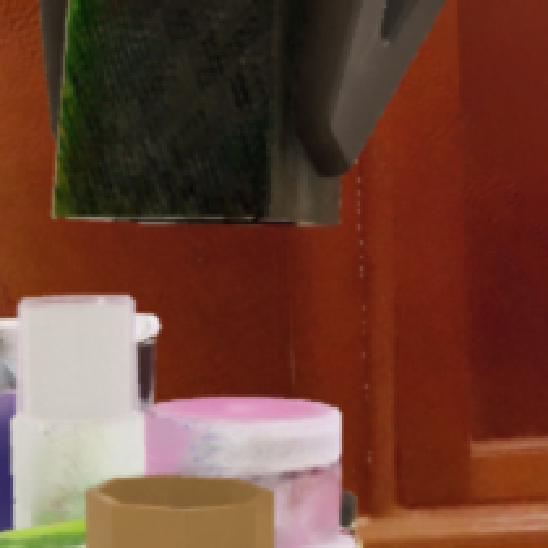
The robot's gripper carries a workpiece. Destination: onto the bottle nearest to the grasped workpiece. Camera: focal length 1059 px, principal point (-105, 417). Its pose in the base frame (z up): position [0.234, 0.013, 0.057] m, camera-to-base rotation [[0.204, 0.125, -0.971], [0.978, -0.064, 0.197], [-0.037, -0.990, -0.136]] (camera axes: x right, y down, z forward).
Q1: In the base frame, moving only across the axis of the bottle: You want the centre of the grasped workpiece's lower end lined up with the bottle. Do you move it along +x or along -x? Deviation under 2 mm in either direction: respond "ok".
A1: +x
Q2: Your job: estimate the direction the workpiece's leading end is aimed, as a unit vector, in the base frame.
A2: [-0.04, -0.06, -1.00]
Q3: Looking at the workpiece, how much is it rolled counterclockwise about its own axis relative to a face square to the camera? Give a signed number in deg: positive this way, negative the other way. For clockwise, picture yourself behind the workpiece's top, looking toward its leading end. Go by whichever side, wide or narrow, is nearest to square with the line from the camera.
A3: -22.3
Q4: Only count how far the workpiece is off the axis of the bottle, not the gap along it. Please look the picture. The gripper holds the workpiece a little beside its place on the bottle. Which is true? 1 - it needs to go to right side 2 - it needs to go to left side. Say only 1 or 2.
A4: 2
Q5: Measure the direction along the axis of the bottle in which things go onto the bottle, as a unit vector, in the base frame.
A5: [0.00, 0.00, -1.00]
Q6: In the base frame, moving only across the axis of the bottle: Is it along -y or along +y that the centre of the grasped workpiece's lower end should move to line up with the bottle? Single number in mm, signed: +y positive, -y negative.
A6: -5.4
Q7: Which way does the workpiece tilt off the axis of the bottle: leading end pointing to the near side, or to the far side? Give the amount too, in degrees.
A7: 0.6° to the far side
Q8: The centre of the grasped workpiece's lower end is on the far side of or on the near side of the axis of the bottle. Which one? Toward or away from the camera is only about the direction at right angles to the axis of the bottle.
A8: Far side
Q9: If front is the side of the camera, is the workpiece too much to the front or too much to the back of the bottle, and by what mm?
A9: Too much to the back, 6.9 mm.
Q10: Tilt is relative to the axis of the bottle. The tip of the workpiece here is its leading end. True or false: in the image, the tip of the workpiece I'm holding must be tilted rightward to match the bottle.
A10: True
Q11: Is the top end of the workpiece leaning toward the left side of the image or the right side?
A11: Right side
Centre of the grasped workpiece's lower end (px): (198, 221)
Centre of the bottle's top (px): (178, 490)
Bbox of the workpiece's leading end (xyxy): [45, 216, 343, 226]
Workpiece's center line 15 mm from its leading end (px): (207, 101)
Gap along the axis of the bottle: 34.3 mm
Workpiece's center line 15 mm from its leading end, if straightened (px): (198, 102)
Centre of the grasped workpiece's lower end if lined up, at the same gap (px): (177, 220)
